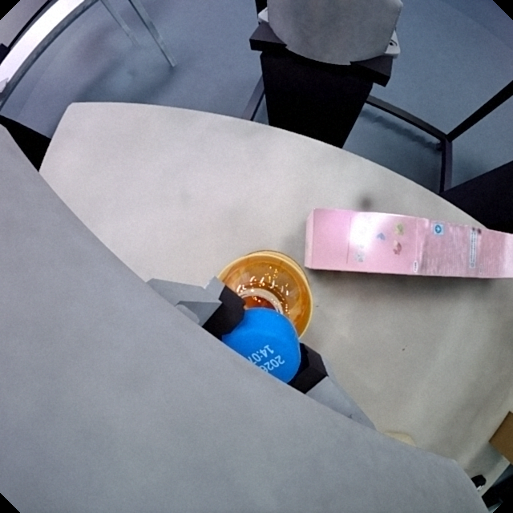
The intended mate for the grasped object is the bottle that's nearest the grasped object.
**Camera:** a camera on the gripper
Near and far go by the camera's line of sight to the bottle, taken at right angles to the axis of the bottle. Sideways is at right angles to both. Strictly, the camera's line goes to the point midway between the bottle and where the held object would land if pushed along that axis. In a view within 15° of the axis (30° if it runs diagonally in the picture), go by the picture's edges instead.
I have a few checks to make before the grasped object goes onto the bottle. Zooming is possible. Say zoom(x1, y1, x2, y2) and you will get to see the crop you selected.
zoom(200, 280, 330, 410)
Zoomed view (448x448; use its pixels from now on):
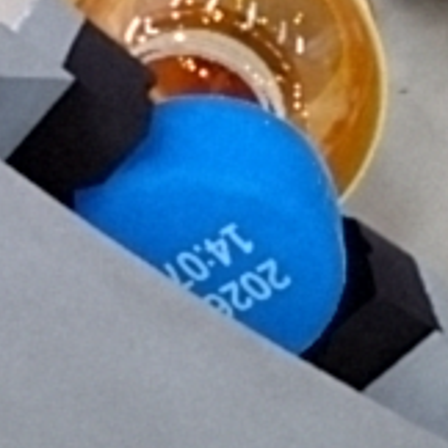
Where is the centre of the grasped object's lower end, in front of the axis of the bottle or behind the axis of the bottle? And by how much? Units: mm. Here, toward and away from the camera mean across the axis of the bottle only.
2 mm behind
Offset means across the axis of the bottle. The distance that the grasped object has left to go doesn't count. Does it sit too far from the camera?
Yes.
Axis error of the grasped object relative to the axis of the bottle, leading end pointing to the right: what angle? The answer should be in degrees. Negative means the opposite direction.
-8
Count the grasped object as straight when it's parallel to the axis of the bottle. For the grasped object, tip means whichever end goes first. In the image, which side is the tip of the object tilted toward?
Left
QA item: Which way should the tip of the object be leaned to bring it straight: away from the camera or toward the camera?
The tip should be leaned 13° away from the camera.
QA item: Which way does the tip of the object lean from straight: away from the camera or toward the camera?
The tip leans 13° toward the camera.
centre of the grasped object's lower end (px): [202, 209]
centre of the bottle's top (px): [183, 139]
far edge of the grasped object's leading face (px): [159, 300]
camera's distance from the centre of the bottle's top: 10.5 cm
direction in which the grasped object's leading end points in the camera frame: [0.04, -0.24, 0.97]
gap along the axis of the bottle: 17 mm
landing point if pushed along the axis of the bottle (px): [215, 166]
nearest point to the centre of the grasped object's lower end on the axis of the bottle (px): [163, 177]
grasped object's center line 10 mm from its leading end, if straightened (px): [192, 243]
